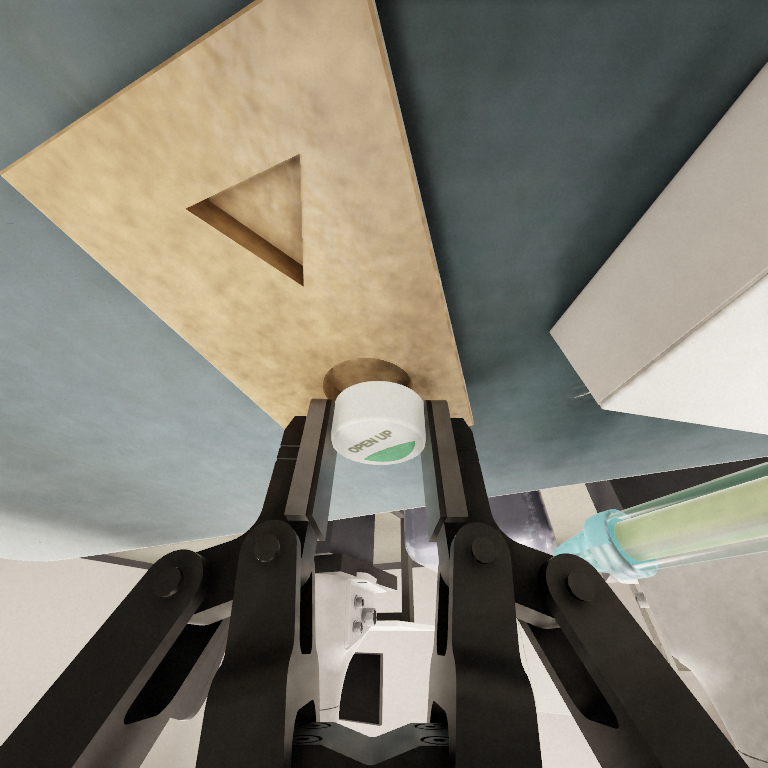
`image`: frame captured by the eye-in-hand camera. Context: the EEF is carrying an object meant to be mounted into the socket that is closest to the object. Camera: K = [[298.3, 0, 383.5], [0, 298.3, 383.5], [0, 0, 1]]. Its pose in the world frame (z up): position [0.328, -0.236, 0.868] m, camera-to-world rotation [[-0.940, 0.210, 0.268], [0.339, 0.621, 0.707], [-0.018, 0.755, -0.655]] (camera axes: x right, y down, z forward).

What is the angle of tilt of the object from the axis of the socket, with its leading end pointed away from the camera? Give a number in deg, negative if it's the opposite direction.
-1
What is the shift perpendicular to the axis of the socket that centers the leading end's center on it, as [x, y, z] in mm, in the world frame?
[4.3, -1.1, 0.0]
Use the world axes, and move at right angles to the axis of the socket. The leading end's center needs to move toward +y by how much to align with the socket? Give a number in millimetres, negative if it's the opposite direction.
-1.1
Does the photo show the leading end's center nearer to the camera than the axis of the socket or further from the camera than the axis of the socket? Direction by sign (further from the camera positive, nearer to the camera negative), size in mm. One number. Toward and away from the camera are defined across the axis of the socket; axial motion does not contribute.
-0.7
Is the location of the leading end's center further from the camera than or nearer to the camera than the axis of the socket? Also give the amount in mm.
0.7 mm nearer
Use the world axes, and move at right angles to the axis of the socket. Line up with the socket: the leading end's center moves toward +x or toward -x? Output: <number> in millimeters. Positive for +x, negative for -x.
4.3
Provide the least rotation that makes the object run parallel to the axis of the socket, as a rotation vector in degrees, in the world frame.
[1, -1, 0]
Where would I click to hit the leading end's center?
[379, 409]
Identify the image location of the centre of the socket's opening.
[368, 390]
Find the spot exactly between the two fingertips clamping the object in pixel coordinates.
[378, 431]
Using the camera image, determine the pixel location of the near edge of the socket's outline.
[369, 357]
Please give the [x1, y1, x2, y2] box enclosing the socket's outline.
[322, 358, 413, 416]
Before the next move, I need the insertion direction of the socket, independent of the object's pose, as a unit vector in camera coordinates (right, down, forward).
[0.02, -0.76, 0.65]
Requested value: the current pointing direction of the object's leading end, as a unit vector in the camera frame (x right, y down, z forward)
[0.02, -0.77, 0.64]
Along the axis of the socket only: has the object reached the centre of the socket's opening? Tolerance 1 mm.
No
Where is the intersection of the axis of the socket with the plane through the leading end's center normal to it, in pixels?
[366, 409]
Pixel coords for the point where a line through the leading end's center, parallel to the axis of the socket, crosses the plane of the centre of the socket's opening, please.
[380, 389]
